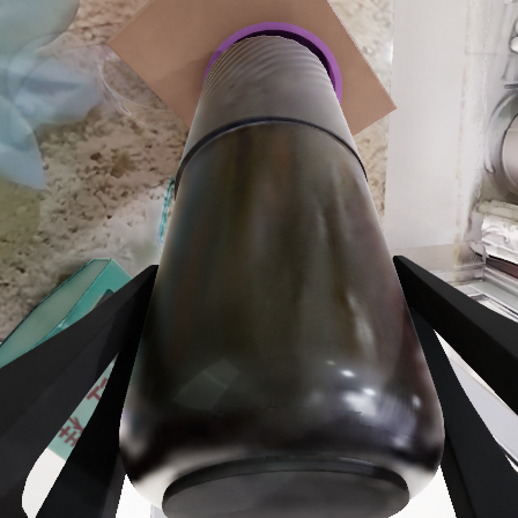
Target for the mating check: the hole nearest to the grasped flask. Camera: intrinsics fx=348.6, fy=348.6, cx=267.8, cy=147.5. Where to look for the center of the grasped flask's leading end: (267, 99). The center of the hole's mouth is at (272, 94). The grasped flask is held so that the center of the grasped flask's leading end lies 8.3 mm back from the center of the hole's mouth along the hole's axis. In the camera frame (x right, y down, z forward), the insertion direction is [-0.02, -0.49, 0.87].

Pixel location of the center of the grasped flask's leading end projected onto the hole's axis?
(273, 99)
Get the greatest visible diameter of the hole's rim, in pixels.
126
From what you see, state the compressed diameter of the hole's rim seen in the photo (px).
119
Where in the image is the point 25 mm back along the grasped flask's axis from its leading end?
(268, 119)
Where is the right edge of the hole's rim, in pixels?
(335, 90)
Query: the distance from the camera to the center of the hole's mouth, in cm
22.7 cm
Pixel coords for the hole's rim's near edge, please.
(269, 29)
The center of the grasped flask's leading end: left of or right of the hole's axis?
left
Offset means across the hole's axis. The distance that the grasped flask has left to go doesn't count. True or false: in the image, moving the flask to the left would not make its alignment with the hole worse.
False
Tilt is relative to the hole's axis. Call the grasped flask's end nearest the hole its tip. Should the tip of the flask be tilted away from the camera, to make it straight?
Yes
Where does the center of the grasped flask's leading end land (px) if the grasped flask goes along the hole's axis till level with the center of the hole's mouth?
(267, 95)
